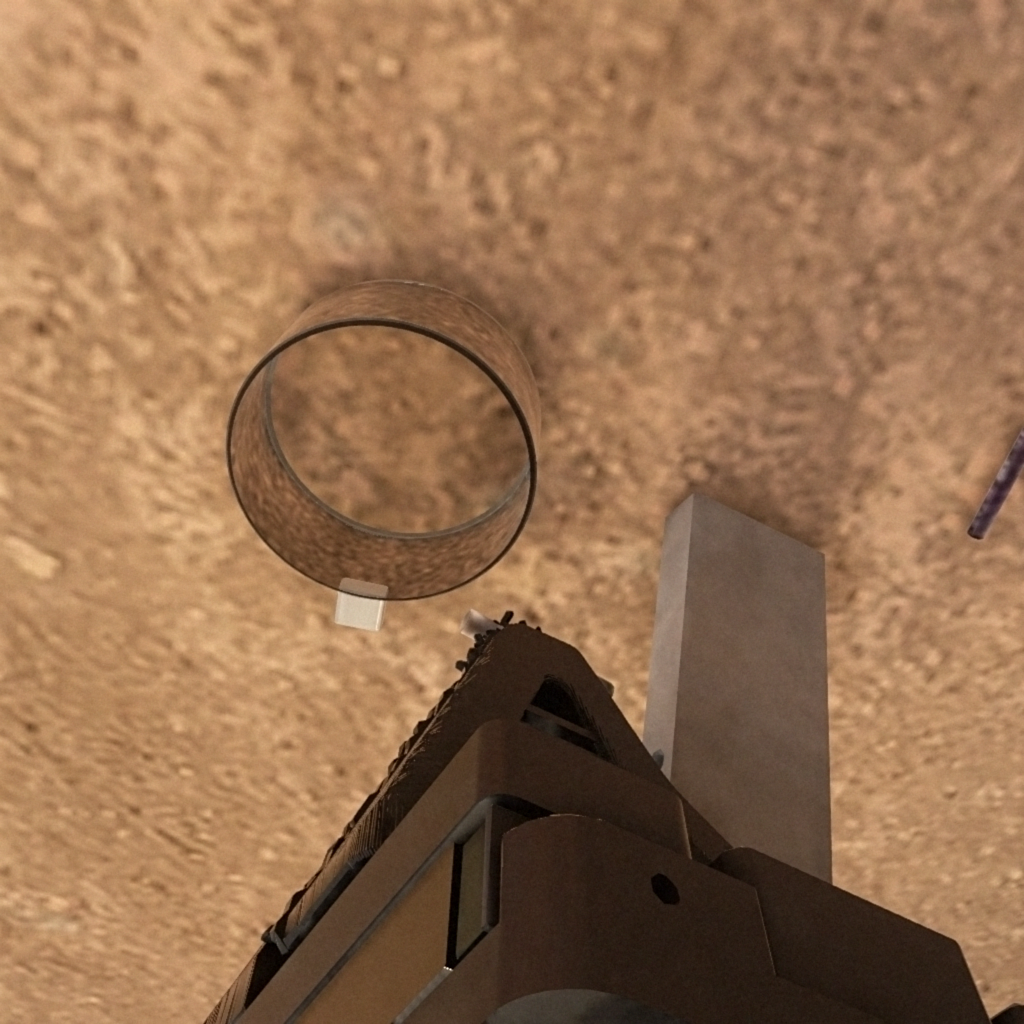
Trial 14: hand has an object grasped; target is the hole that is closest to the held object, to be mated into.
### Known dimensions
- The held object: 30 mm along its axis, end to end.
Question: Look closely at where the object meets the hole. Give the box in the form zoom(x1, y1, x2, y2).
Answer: zoom(580, 630, 770, 820)
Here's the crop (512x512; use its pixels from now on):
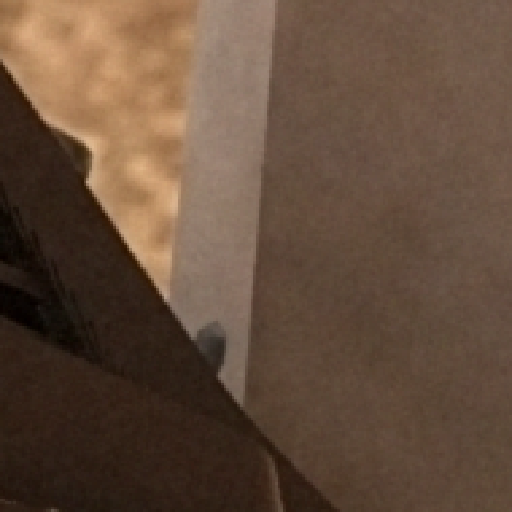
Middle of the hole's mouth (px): (204, 358)
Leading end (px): (76, 176)
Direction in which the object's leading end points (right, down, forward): [0.85, 0.48, 0.23]

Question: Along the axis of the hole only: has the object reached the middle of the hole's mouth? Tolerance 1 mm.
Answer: No
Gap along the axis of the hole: 14.6 mm
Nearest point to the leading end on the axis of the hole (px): (20, 285)
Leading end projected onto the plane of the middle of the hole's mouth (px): (260, 252)

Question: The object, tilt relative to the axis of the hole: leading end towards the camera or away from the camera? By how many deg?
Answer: 1° towards

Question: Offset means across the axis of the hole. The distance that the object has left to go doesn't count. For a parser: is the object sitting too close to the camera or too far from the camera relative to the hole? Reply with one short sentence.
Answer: It is too close to the camera.

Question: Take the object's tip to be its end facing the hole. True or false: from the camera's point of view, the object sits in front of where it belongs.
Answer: True

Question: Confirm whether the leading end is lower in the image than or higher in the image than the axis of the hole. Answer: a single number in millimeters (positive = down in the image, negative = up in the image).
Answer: -8.0

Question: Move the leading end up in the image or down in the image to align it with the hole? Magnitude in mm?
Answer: 8.0 mm down
